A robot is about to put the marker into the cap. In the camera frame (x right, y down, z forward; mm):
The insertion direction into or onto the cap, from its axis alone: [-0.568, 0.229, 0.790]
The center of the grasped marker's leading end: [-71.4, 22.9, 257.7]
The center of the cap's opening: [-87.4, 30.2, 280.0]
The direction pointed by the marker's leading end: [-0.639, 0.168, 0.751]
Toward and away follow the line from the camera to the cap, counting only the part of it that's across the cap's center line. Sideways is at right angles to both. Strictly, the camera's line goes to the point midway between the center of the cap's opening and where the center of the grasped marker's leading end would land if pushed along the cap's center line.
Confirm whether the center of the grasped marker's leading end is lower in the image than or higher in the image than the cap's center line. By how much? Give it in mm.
higher, 1 mm
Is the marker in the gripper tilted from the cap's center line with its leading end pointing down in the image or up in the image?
up
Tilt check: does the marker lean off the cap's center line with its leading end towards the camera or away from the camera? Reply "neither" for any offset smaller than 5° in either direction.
neither
